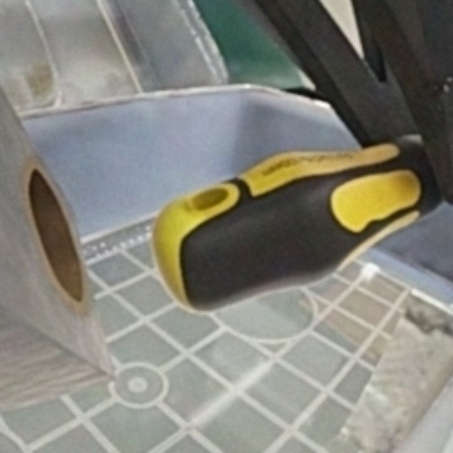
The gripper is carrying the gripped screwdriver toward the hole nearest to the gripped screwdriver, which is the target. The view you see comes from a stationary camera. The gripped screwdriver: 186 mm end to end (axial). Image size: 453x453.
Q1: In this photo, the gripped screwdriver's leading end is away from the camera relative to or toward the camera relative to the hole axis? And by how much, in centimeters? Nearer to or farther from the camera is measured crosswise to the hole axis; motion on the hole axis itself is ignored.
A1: away, 0.63 cm
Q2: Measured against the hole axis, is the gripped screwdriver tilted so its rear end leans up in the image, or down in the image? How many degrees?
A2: 0°
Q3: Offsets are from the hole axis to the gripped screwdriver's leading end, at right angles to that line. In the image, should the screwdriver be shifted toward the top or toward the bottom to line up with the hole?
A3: Toward the top
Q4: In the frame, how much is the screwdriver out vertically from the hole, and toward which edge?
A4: 12.6 mm, toward the bottom edge
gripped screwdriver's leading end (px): (156, 269)
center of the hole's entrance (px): (57, 235)
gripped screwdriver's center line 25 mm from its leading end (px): (270, 229)
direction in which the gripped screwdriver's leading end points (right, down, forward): [-0.94, 0.32, -0.09]
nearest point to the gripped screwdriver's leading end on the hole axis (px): (134, 208)
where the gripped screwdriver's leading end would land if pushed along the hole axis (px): (85, 293)
